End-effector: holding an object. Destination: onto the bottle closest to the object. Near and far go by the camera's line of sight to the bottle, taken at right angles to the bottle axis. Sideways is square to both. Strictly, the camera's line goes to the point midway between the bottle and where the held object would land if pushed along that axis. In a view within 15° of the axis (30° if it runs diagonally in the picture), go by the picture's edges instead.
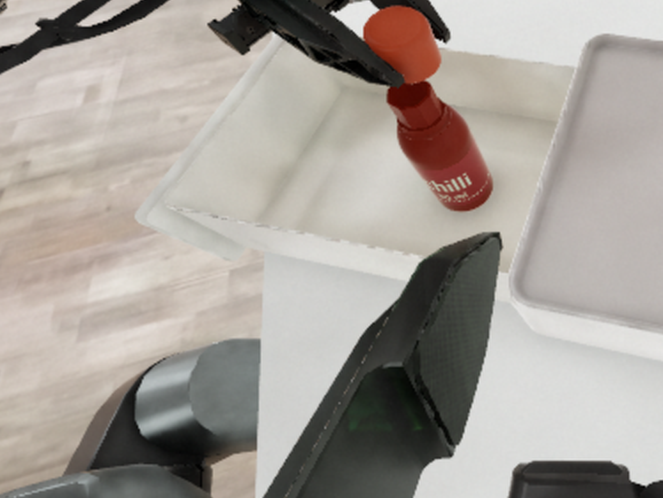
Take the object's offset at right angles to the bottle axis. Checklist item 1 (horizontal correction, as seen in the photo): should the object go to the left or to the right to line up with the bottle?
Left

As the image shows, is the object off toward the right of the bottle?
Yes

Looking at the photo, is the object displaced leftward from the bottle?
No

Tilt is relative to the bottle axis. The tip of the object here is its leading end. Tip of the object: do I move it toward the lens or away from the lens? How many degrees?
Toward the lens, 4°

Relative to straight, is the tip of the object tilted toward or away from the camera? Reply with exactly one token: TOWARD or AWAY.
AWAY
